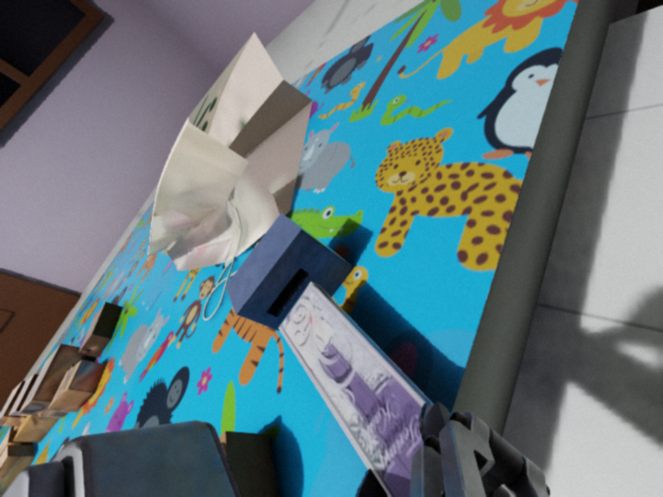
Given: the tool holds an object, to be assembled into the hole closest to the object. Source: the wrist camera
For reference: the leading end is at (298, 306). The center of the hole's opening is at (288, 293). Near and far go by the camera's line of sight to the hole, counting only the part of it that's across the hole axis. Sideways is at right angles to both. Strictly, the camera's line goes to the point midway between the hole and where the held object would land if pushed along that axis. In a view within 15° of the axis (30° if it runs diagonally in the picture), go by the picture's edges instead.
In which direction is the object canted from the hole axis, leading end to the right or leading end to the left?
left
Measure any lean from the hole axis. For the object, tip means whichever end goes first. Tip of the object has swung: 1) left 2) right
1
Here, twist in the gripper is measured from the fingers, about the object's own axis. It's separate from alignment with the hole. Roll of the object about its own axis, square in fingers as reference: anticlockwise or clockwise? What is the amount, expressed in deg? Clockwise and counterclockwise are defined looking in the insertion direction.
1.4 degrees anticlockwise
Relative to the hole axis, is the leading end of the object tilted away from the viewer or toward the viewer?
toward
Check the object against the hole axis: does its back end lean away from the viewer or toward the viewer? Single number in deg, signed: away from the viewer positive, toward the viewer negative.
6.3
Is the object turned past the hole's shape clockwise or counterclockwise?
counterclockwise
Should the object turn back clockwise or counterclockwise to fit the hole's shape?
clockwise
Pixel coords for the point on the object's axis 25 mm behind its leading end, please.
(313, 324)
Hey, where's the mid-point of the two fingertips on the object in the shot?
(405, 440)
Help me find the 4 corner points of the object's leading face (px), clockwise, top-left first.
(310, 281), (319, 285), (287, 330), (277, 327)
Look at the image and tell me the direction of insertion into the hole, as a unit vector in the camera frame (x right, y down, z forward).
[-0.48, -0.39, 0.79]
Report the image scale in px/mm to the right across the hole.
1.1
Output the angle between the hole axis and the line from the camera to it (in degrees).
38.6
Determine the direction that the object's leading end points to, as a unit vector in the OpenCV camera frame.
[-0.55, -0.44, 0.71]
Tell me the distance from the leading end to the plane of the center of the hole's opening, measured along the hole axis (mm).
22.6
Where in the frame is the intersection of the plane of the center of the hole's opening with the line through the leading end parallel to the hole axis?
(289, 292)
